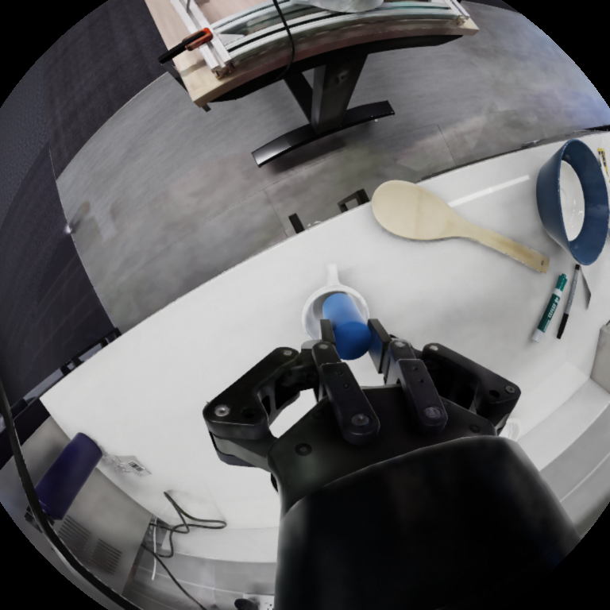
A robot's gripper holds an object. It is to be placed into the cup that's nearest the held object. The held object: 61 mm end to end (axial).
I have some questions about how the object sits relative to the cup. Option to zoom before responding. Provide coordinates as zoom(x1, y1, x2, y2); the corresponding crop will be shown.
zoom(240, 250, 390, 400)
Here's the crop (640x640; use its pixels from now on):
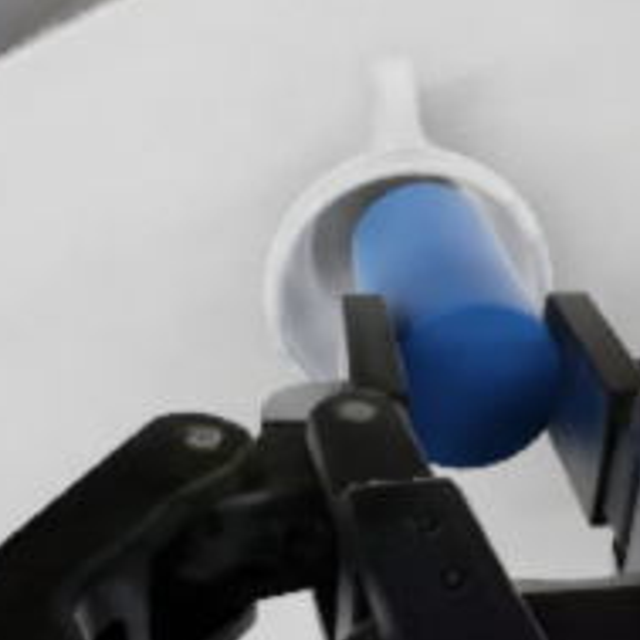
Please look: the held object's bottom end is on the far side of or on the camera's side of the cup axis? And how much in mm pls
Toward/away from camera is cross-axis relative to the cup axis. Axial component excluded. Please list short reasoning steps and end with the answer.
Leading end at (422, 250), cup at (412, 301)
Gap along the axis ≈ 5.3 mm
Pushed straight in, it lands at (419, 242)
Its miss has a component of 54.3 px towards the camera
Scale that way ≈ 4.38 px/mm
Offset = 54.3 / 4.38 = 12.4 mm
Answer: camera's side, 12.4 mm
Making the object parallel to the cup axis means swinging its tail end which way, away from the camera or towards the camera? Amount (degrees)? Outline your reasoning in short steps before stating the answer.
Leading end at (422, 250)
50 mm back along its center line: (462, 359)
If it were straight, that would be at (458, 353)
The difference has a component of 6.8 px away from the camera
At about 5.49 px/mm, that's 6.8 / 5.49 = 1.2 mm
Its tail end leans asin(1.2 / 50) = 1° that way, so its leading end points towards the camera
Answer: towards, 1 deg
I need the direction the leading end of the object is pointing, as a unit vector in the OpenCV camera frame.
[-0.01, -0.34, 0.94]
